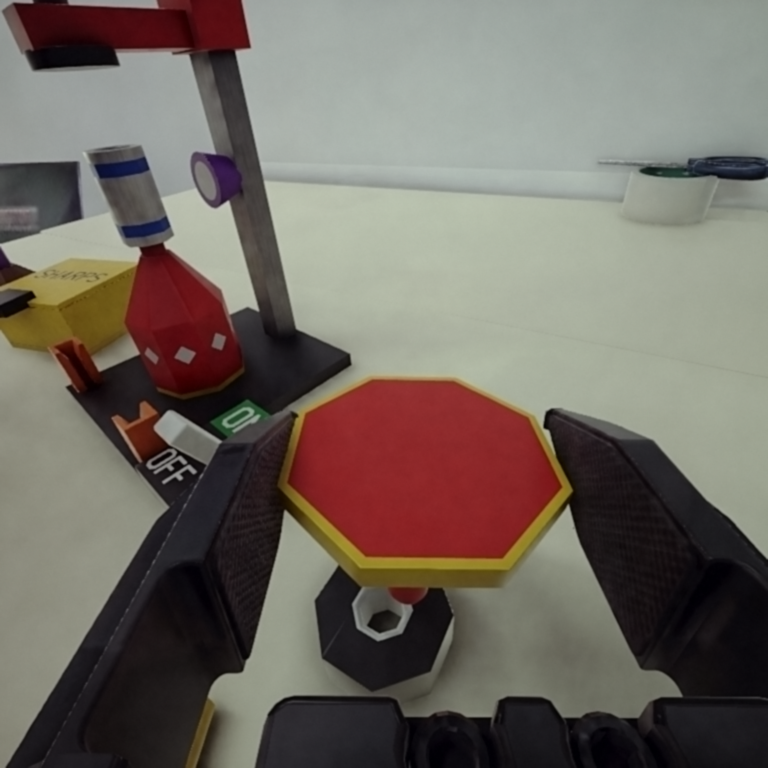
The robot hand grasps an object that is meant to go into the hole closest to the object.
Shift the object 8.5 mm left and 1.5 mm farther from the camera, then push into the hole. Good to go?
No. Tilt the object's top 5° left and 3° closer to the camera, pivoting on its bottom. Then make that move, and guide it straight in.
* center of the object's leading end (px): (406,588)
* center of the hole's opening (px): (382,607)
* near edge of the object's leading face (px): (409,607)
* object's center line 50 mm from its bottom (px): (418,473)
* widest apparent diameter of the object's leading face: 38 px
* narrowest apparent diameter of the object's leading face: 35 px
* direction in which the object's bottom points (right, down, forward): [-0.03, 0.84, 0.55]
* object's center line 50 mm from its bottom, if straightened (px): (400,484)
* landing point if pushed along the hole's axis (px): (408,608)
